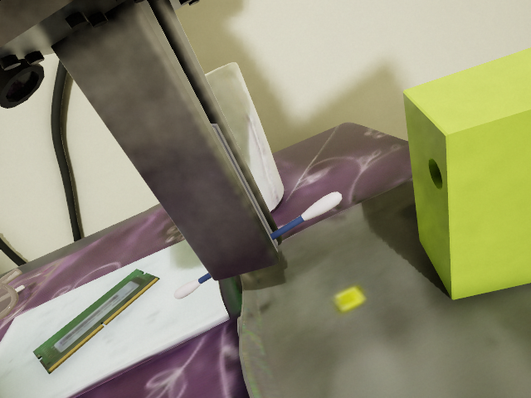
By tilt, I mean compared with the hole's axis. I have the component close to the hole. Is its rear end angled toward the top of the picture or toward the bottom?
Bottom
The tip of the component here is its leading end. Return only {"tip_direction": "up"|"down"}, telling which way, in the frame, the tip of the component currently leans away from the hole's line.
{"tip_direction": "up"}
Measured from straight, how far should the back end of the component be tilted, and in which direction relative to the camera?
14°, toward the camera
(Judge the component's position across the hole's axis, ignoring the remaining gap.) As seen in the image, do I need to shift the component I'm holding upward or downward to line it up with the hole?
downward
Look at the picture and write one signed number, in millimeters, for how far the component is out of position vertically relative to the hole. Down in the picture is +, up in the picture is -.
-1.9 mm
